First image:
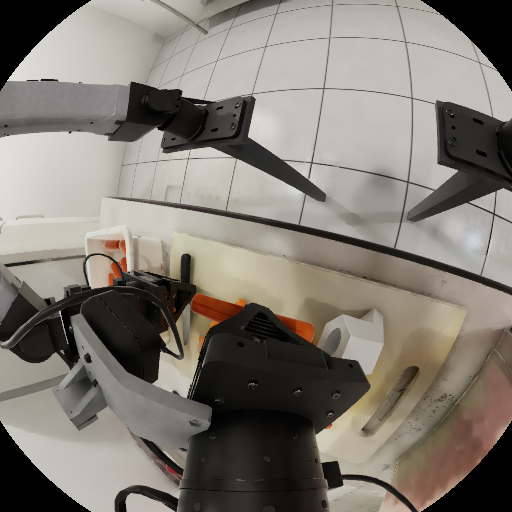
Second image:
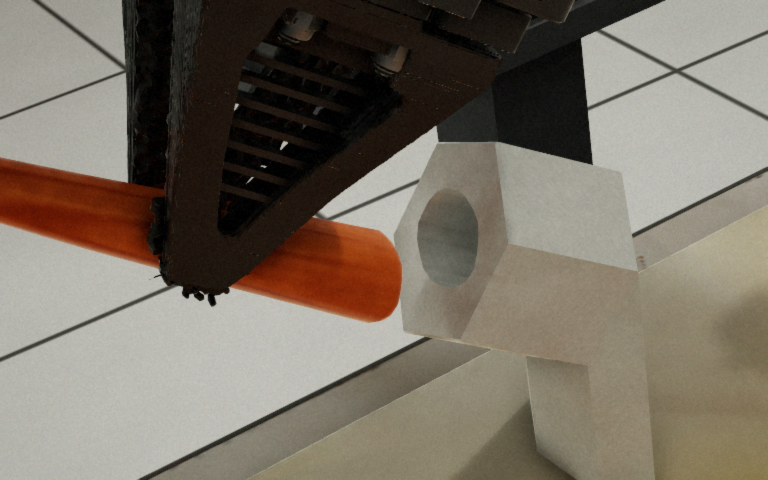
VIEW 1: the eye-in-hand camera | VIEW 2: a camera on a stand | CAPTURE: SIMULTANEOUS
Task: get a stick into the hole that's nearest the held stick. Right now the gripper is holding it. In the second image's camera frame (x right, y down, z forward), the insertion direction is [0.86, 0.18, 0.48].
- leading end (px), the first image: (308, 338)
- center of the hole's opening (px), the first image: (331, 343)
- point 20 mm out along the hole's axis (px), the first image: (310, 338)
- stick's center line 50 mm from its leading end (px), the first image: (253, 322)
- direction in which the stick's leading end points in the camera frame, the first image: [0.94, 0.34, 0.09]
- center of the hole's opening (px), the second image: (448, 238)
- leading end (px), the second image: (384, 279)
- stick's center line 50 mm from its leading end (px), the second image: (186, 233)
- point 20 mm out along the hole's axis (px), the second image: (373, 223)
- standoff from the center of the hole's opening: 16 mm
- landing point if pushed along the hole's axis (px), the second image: (444, 291)
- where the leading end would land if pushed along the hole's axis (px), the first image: (324, 342)
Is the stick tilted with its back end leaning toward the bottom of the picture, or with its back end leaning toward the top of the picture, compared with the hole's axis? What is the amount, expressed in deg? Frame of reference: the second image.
up, 1 degree
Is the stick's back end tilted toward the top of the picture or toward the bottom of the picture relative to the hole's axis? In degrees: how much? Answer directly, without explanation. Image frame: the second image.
up, 1 degree
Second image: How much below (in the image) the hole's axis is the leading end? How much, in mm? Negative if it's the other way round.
12
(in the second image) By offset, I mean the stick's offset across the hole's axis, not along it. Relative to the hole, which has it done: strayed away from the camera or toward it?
toward
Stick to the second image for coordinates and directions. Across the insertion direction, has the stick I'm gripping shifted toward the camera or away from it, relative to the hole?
It has shifted toward the camera.
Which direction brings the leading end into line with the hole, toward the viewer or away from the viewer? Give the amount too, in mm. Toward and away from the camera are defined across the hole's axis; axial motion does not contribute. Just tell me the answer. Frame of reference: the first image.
toward, 12 mm
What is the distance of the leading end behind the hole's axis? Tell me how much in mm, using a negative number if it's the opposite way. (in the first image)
12
